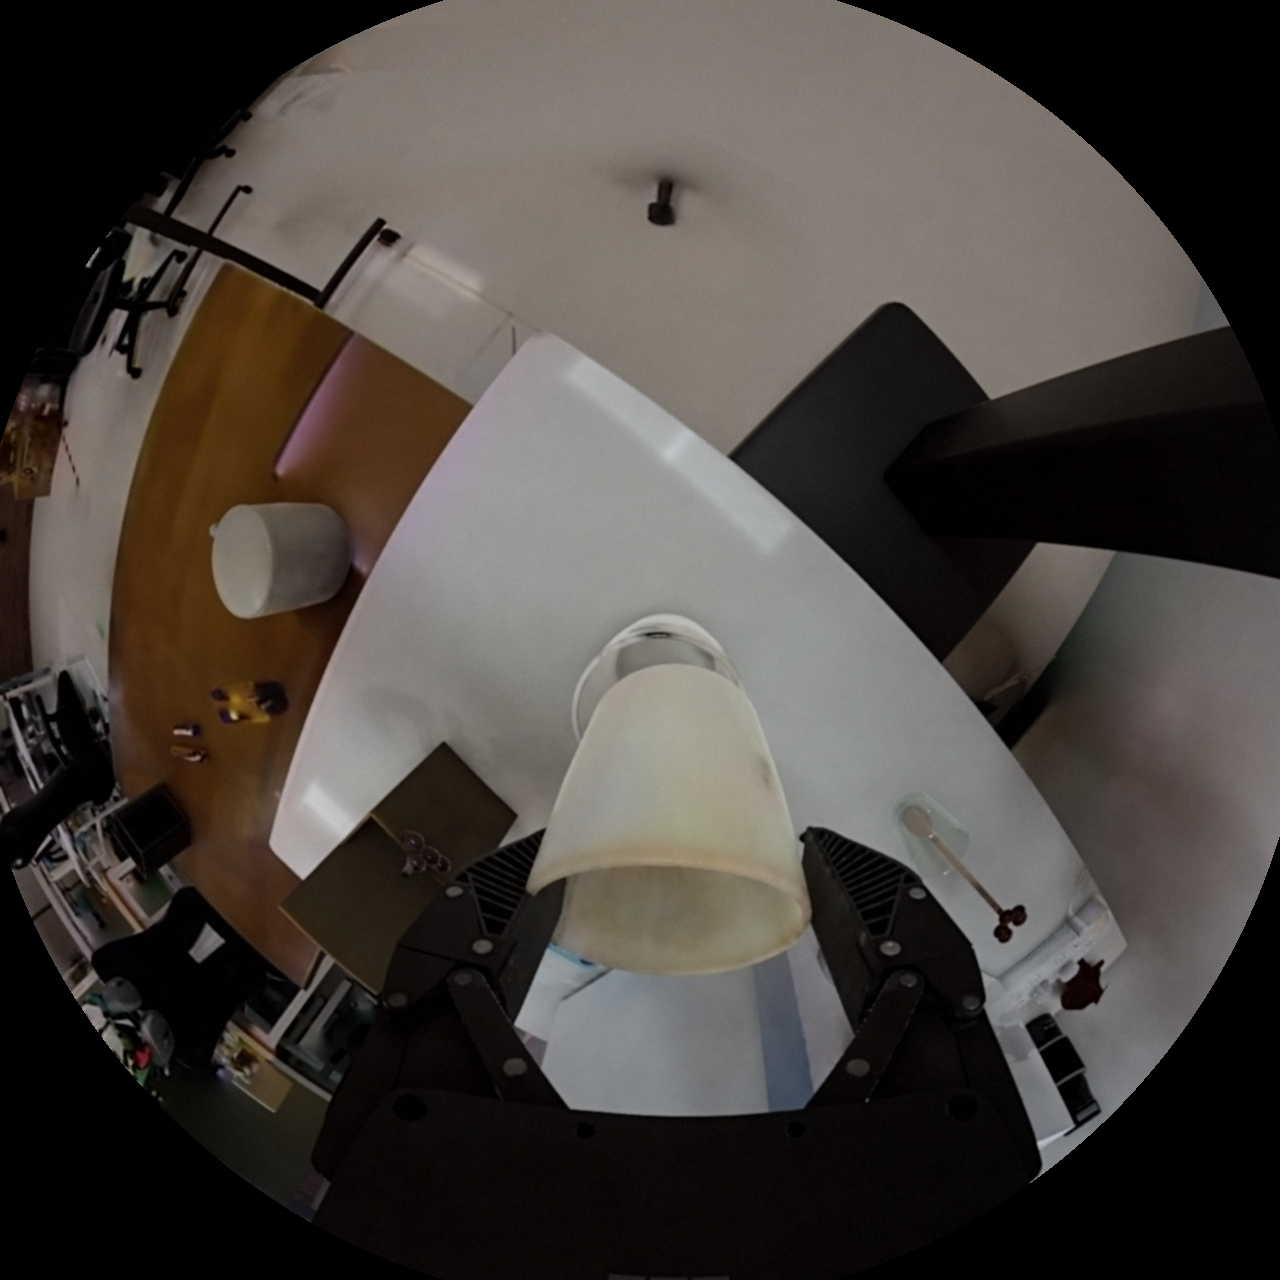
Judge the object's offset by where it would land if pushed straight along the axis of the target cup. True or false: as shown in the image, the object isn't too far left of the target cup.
True

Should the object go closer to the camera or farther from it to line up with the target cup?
Farther

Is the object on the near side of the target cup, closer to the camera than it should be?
Yes

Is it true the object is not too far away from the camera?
Yes

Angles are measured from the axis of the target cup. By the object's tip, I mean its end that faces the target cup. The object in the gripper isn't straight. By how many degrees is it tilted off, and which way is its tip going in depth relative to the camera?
17°, tip toward the camera
